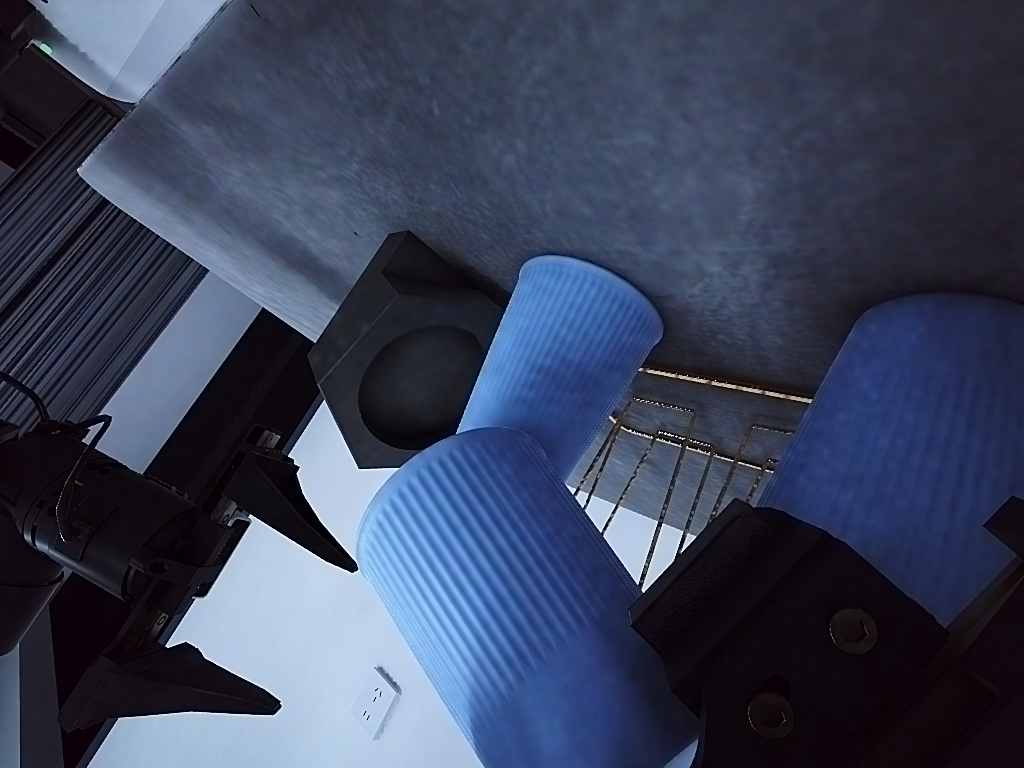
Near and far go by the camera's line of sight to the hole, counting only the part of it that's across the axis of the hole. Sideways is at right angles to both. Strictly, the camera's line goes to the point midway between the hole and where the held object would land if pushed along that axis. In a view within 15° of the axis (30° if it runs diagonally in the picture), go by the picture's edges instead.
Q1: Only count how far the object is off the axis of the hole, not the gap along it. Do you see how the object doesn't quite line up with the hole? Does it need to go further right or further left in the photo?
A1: It needs to go further right.
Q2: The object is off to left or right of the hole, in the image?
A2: Left
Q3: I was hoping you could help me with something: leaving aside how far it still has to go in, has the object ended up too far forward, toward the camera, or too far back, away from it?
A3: forward
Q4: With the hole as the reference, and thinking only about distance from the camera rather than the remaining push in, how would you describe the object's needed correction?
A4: Further from the camera
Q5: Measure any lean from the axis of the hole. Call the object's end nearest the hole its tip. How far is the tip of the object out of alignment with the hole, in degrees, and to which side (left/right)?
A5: 3 degrees, left
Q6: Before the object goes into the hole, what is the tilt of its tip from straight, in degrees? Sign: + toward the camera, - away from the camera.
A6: +4°
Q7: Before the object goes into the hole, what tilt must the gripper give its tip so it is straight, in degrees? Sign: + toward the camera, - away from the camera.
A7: -4°
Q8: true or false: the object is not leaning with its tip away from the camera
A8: true
